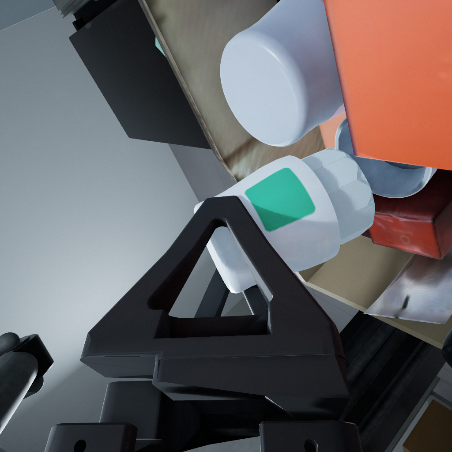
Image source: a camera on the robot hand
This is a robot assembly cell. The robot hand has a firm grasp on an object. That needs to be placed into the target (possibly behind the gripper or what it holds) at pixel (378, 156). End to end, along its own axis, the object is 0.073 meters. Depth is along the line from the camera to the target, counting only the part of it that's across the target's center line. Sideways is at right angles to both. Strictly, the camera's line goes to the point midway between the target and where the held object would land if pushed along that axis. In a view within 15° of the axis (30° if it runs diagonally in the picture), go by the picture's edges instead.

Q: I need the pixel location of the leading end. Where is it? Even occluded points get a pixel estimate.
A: (343, 190)
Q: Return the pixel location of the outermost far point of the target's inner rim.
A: (355, 178)
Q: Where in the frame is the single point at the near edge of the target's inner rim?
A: (408, 128)
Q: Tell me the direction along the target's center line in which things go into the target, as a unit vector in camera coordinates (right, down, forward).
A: [0.72, -0.61, 0.32]
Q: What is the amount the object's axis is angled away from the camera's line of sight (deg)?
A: 62 degrees
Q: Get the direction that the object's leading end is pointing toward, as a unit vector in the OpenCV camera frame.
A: [0.90, -0.41, 0.14]
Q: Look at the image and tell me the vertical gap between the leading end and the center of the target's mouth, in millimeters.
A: 28.2 mm
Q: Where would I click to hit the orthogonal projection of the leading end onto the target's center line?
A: (345, 187)
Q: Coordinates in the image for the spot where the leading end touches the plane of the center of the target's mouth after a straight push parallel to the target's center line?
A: (375, 160)
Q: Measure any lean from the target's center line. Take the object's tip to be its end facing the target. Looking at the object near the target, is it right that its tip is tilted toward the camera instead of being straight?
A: Yes
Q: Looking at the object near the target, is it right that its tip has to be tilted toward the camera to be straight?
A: No
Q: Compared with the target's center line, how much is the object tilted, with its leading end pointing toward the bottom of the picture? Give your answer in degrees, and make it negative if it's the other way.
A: 18
